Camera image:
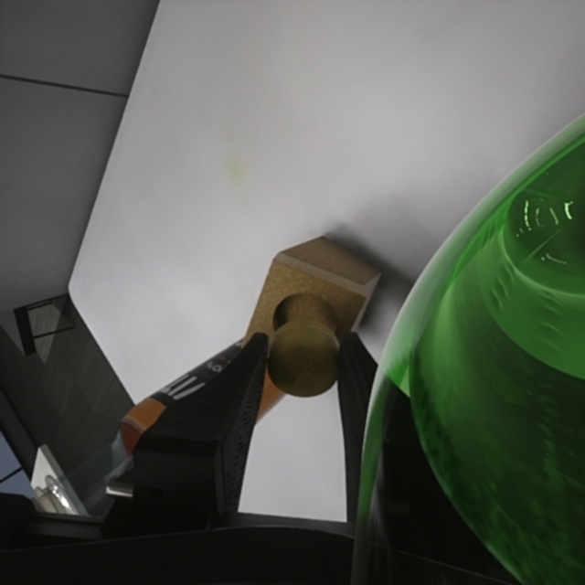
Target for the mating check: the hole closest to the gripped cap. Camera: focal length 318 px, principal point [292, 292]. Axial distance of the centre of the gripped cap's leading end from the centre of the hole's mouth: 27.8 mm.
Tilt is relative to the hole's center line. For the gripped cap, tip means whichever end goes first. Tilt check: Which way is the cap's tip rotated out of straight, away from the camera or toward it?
The tip is rotated 9° toward the camera.

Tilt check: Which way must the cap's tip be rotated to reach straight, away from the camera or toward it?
The tip must be rotated 9° away from the camera.
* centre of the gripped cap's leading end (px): [304, 347]
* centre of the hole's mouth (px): [304, 322]
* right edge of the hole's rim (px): [336, 328]
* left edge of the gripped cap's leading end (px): [270, 342]
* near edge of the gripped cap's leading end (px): [310, 319]
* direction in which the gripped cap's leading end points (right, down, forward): [0.07, -0.47, 0.88]
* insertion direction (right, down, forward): [0.12, -0.32, 0.94]
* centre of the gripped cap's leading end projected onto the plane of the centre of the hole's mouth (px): [308, 323]
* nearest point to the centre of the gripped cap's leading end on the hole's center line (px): [299, 347]
